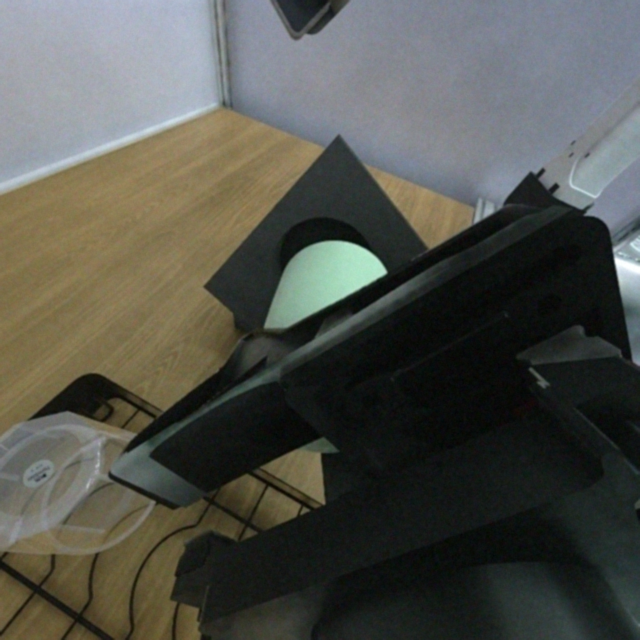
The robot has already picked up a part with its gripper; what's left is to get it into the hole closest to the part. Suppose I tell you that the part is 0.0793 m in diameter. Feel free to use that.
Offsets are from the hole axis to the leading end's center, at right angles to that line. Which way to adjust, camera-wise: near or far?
Near.
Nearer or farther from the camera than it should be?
farther
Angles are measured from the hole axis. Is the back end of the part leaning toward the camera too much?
No
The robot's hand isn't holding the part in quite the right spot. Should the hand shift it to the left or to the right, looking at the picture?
It should shift it to the left.
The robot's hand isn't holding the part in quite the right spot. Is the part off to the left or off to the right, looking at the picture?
It's off to the right.
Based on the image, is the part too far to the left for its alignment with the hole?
No
